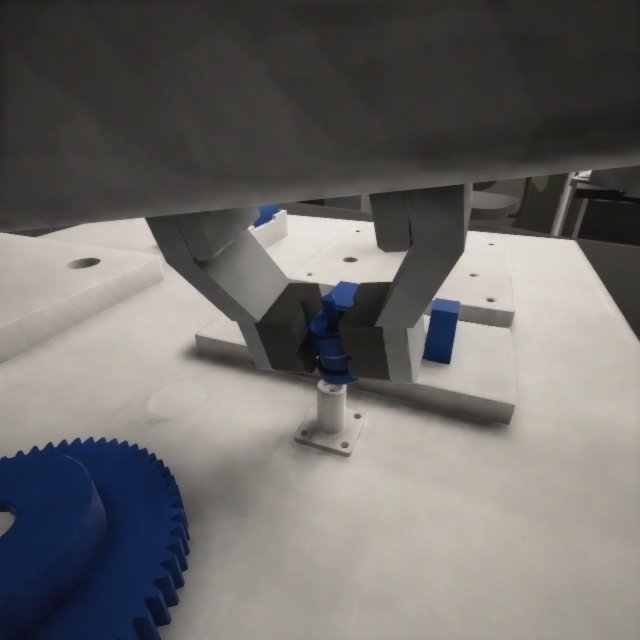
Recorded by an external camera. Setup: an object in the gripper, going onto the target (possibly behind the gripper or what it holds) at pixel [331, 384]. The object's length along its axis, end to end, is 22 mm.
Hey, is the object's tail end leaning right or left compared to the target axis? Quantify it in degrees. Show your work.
Lower end at (343, 367)
20 mm back along its center line: (328, 303)
If it were straight, that would be at (345, 298)
The difference has a component of 17.0 px left
At about 4.24 px/mm, that's 17.0 / 4.24 = 4.0 mm
Its tail end leans asin(4.0 / 20) = 12° that way, so its lower end points right
Answer: Left, 12°

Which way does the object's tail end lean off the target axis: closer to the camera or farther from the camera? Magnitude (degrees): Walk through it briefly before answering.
If it were straight, the object would be seen about 55° from end-on
It's seen about 50° from end-on
Its tail end leans 55 - 50 = 5° closer to the camera, so its lower end points farther from the camera
Answer: Closer, 5°

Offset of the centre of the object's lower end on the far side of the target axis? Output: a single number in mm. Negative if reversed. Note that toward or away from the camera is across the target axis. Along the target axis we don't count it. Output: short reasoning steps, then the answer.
Lower end at (343, 367), target at (331, 384)
Gap along the axis ≈ 8.5 mm
Pushed straight on, it lands at (343, 393)
Its miss has a component of 8.0 px closer to the camera
Scale that way ≈ 2.28 px/mm
Offset = 8.0 / 2.28 = 3.5 mm
Answer: -3.5

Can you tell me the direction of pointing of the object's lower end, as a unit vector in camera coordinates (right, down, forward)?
[0.21, 0.82, 0.53]

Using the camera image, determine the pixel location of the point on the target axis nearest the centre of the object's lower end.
(332, 359)
